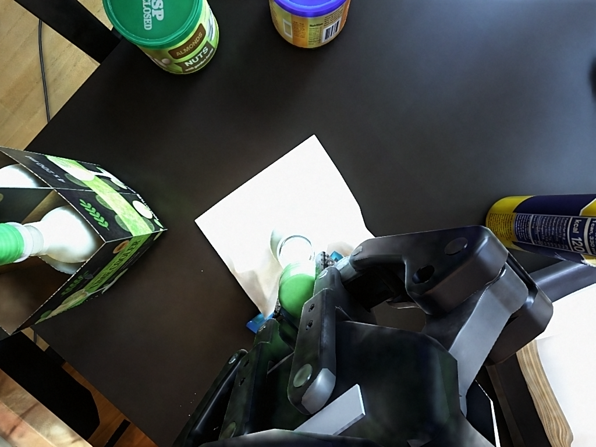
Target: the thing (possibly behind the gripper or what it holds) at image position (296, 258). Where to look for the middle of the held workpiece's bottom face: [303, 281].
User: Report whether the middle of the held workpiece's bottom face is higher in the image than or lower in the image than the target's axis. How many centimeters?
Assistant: Lower, 1.11 cm
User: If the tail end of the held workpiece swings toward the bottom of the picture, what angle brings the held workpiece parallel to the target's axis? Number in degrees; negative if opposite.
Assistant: -10
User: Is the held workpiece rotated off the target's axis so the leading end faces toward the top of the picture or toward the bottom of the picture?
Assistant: Up
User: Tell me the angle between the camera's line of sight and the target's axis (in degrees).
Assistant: 11°
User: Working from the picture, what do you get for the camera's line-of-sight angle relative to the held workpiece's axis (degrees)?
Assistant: 26°
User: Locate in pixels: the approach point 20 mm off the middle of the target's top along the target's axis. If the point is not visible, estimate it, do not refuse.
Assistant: [295, 265]
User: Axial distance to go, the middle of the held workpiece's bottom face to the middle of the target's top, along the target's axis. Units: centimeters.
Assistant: Unclear when looking along the axis: about 0.20 to 1.90 cm. A side view would help.
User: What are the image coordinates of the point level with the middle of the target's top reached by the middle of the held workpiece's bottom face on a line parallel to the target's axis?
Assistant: [303, 276]
